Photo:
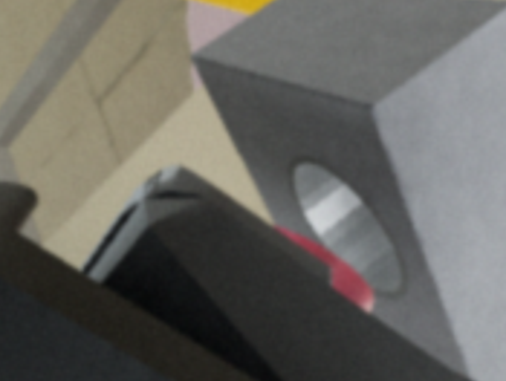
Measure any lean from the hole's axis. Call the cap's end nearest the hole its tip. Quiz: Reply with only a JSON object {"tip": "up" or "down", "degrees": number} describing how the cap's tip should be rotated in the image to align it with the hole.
{"tip": "down", "degrees": 21}
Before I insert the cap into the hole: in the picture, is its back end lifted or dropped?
Dropped
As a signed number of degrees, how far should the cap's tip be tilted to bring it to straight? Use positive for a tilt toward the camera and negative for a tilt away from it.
+4°
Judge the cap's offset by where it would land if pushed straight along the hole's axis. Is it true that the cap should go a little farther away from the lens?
Yes
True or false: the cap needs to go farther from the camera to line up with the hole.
True
